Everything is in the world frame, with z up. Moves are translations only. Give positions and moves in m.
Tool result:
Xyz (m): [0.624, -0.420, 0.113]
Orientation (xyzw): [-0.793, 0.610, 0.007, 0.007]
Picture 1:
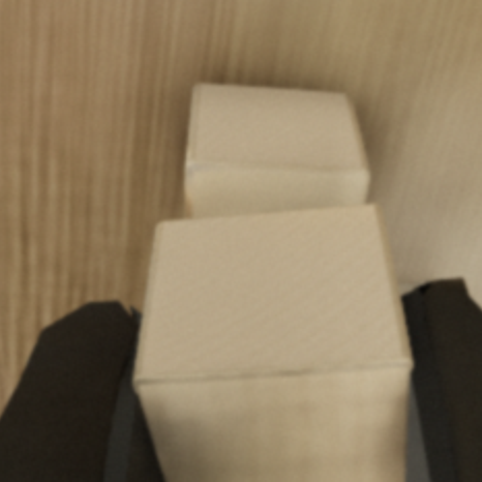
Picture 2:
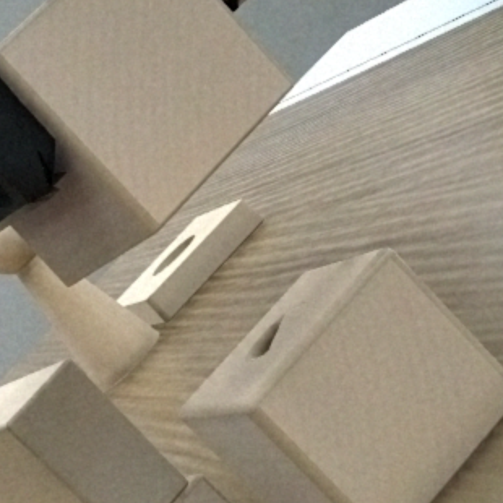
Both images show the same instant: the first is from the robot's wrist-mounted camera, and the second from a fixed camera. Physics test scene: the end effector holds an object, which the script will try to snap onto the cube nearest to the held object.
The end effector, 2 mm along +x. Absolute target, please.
[0.626, -0.420, 0.113]
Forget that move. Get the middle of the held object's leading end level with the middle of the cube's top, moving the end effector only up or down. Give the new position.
[0.624, -0.420, 0.088]
